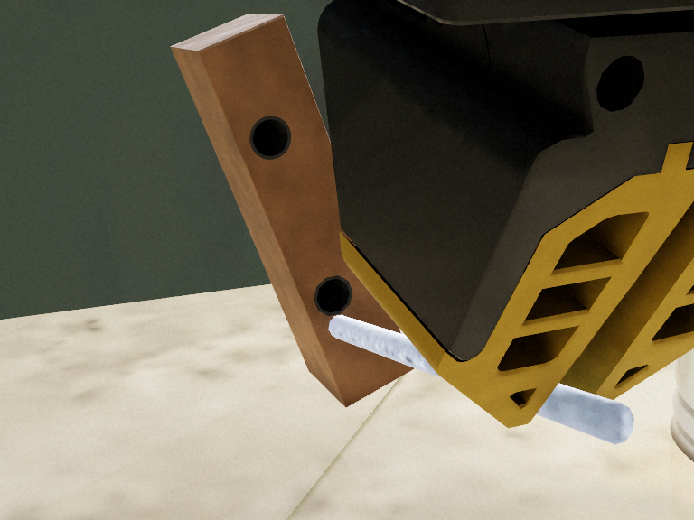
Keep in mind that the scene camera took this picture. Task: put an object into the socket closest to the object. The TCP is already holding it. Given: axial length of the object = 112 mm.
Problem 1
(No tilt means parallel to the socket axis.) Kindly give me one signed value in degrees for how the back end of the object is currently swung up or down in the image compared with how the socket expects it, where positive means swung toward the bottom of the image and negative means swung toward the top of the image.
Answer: -11°

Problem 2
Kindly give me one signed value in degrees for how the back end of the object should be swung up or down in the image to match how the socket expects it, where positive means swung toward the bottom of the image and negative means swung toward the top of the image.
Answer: +11°

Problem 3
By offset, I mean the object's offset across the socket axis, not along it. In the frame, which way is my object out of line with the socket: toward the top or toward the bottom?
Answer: bottom

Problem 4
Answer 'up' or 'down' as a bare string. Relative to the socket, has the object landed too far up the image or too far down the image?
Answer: down

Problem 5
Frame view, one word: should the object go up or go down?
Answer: up
